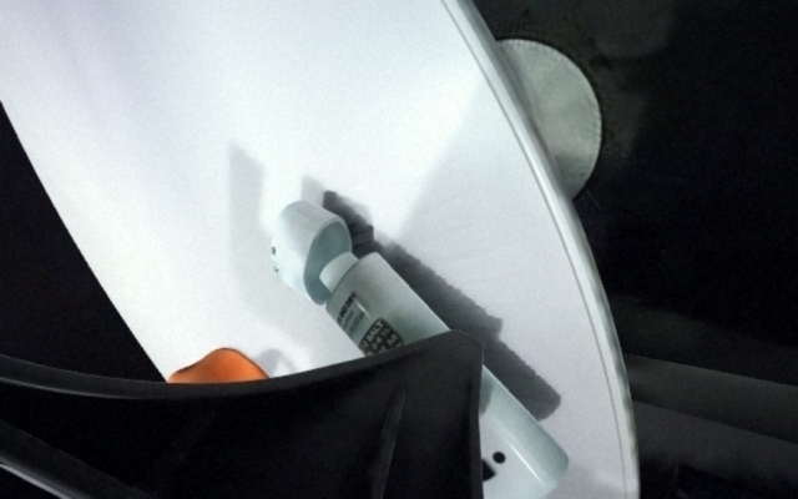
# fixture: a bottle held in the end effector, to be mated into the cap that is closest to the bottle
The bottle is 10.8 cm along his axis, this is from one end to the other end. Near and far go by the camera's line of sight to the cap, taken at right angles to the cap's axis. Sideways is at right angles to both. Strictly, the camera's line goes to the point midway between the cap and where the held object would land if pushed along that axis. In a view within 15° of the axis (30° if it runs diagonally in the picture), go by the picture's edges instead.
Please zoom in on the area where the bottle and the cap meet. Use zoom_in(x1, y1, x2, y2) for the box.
zoom_in(260, 180, 450, 370)
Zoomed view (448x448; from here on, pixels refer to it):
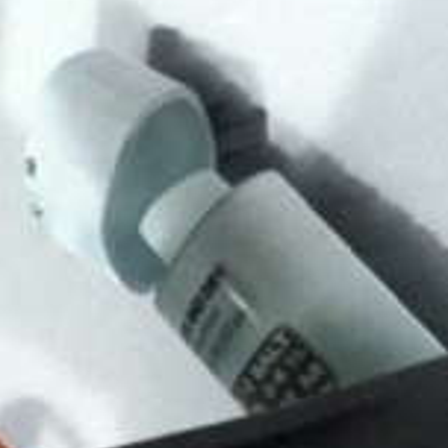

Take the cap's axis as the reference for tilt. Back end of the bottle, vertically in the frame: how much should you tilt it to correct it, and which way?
17°, up

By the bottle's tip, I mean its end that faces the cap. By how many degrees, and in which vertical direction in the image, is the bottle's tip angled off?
17° up

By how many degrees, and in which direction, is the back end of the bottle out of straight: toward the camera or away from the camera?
10°, away from the camera

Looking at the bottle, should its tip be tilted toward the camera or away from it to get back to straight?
away

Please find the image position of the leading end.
[179, 203]

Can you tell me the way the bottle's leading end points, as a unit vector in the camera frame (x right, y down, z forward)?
[-0.67, -0.68, 0.30]

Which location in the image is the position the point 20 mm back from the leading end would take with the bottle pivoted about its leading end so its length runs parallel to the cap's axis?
[261, 250]

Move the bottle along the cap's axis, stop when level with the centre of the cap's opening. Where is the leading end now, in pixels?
[163, 194]

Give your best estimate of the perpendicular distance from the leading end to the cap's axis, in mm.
0.4
